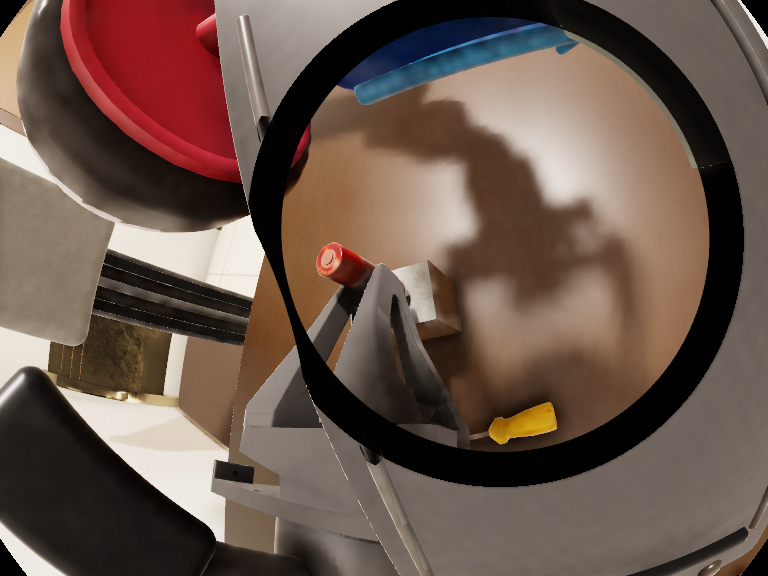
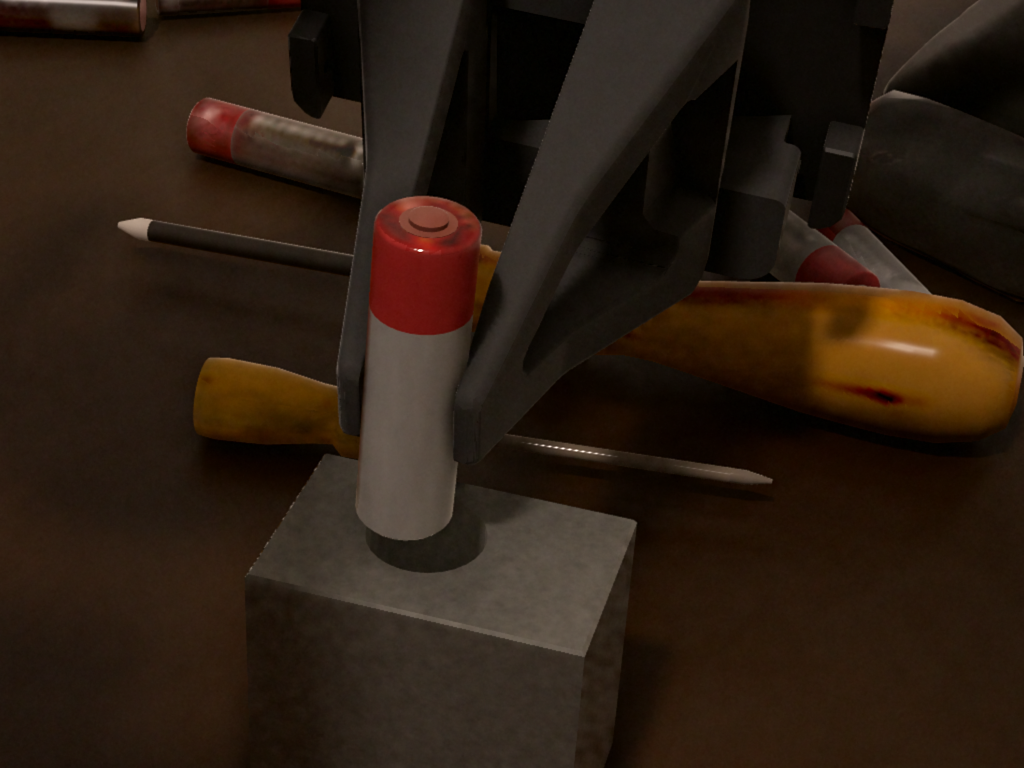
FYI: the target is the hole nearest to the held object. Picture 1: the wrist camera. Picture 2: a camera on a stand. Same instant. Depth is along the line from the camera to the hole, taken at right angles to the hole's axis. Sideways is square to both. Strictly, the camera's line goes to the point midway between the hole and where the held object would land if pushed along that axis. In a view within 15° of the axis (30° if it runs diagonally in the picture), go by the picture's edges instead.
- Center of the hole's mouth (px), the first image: (394, 301)
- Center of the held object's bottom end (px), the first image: (393, 292)
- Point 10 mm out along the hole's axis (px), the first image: (385, 297)
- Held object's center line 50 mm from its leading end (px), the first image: (326, 258)
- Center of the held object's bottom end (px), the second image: (403, 510)
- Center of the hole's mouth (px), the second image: (426, 534)
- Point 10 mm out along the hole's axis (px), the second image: (428, 479)
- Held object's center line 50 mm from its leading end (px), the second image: (429, 216)
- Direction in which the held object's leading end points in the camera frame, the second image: [-0.10, 0.80, 0.59]
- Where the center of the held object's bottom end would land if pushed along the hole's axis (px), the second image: (403, 541)
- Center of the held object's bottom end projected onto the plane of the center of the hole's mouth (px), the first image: (398, 295)

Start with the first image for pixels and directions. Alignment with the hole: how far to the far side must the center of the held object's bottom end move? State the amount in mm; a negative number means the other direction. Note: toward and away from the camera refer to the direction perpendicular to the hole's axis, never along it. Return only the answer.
0.3

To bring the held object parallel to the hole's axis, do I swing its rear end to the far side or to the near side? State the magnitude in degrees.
Near side, 4°

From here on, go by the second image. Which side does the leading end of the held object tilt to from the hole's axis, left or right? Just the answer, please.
Left

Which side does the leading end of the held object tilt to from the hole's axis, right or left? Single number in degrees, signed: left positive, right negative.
3
